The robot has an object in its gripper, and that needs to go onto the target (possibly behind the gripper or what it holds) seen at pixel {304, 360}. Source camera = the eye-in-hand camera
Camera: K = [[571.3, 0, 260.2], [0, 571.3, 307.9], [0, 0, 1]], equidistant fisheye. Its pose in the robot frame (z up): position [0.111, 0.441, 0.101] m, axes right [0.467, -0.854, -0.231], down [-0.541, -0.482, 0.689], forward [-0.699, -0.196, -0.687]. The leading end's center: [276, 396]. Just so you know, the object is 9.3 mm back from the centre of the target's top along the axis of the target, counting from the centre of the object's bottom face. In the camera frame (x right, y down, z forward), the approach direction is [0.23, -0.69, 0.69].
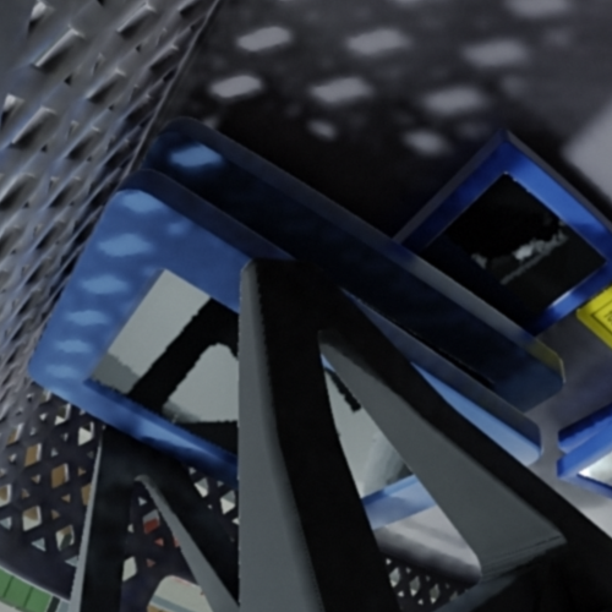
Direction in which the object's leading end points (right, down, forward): [0.21, -0.69, 0.69]
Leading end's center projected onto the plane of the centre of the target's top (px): [284, 366]
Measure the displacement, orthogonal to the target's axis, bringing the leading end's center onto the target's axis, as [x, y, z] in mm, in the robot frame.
[5.0, -2.3, 0.0]
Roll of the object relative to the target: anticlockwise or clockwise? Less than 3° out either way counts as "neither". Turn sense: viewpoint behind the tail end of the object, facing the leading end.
Clockwise
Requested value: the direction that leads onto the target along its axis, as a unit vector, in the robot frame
[0.00, 0.00, -1.00]
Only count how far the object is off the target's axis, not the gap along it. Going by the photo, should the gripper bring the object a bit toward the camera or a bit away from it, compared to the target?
A bit toward the camera, 3.8 mm.
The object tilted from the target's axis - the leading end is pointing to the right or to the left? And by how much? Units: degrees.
1° left
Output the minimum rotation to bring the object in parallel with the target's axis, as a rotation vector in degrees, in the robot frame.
[-1, -1, 0]
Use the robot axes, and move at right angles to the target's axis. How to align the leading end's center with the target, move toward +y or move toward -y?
-y
